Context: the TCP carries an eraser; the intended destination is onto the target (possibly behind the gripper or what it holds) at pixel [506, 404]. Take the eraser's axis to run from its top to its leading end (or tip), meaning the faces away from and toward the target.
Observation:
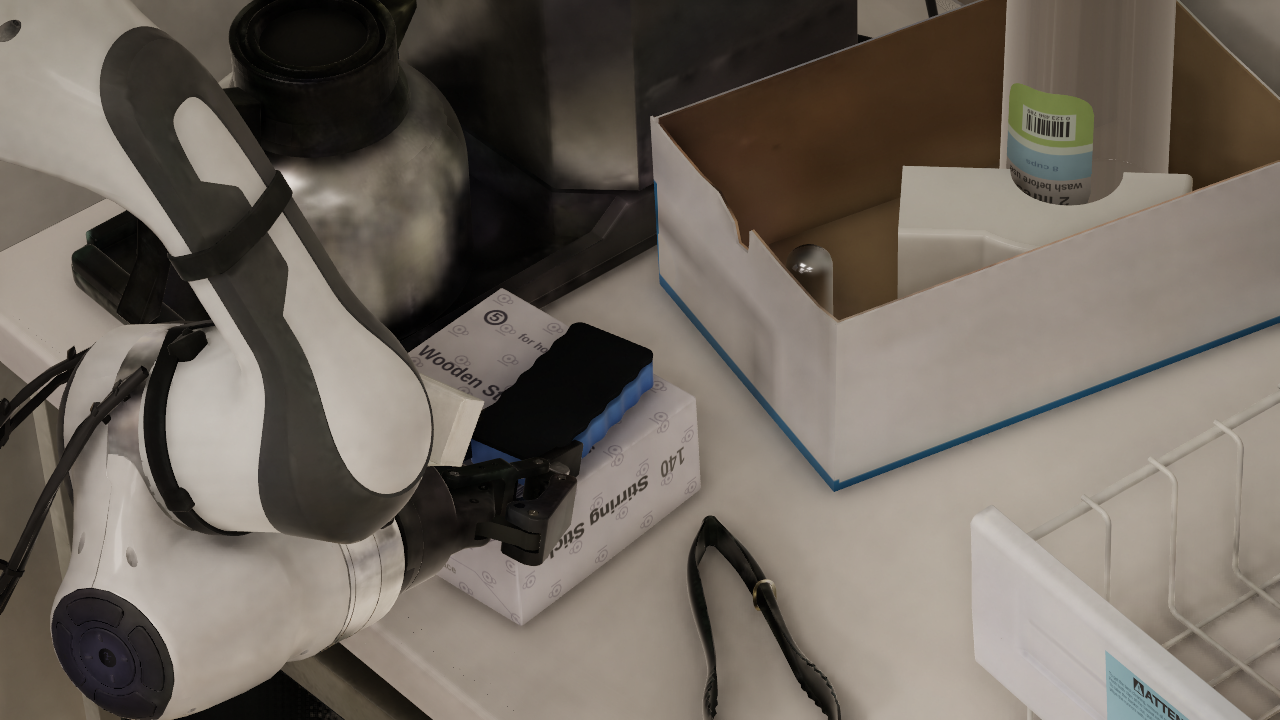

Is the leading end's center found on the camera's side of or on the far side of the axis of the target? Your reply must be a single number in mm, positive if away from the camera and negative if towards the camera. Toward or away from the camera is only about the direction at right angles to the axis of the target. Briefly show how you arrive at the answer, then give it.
Leading end at (563, 422), target at (506, 404)
Gap along the axis ≈ 1.8 mm
Pushed straight on, it lands at (563, 424)
Its miss has a component of 24.0 px towards the camera
Scale that way ≈ 1.22 px/mm
Offset = 24.0 / 1.22 = 19.7 mm
=> -19.7
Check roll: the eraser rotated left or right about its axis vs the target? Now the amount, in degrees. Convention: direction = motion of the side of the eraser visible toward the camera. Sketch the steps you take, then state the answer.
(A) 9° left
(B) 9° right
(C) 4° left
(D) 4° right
Across its leading end, its midline runs from (523, 405) to (603, 439)
Matched to the target, that would run from (528, 401) to (598, 443)
So it's rolled about 9° right
=> B
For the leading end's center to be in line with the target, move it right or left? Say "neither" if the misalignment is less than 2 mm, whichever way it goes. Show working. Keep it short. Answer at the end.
Leading end at (563, 422), target at (506, 404)
Gap along the axis ≈ 1.8 mm
Pushed straight on, it lands at (563, 424)
Its miss has a component of 55.4 px right
Scale that way ≈ 1.87 px/mm
Offset = 55.4 / 1.87 = 29.6 mm
=> Left
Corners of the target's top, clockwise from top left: (317, 414), (501, 285), (696, 395), (511, 533)
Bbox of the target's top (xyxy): [317, 285, 696, 533]
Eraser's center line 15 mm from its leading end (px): (561, 401)
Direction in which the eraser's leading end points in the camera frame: [0.04, 0.76, 0.65]
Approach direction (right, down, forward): [0.04, 0.76, 0.64]
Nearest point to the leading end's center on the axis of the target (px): (506, 402)
